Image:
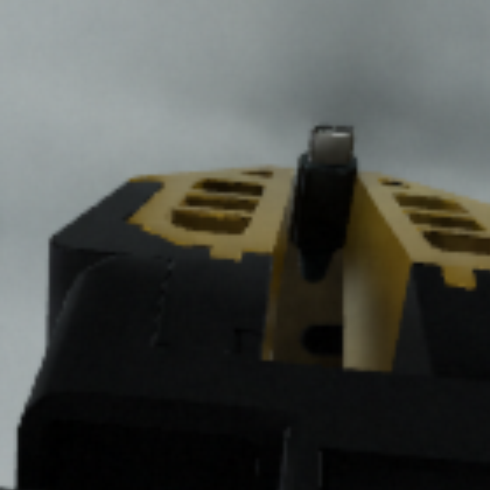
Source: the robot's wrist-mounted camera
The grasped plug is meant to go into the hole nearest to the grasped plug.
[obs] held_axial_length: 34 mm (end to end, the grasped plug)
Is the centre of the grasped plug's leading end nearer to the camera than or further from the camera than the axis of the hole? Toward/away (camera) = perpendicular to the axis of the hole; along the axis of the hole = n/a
further
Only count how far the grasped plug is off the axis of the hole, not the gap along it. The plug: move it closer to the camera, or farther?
Closer
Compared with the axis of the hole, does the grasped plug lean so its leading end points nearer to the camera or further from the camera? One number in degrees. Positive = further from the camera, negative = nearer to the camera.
2
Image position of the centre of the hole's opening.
(333, 339)
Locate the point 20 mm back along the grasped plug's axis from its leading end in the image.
(324, 192)
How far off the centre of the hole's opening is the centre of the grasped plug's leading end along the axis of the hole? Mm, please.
12.5 mm
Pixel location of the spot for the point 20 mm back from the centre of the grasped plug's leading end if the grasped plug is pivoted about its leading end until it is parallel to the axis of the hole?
(324, 190)
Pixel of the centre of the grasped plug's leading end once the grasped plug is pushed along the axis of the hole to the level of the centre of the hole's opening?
(306, 323)
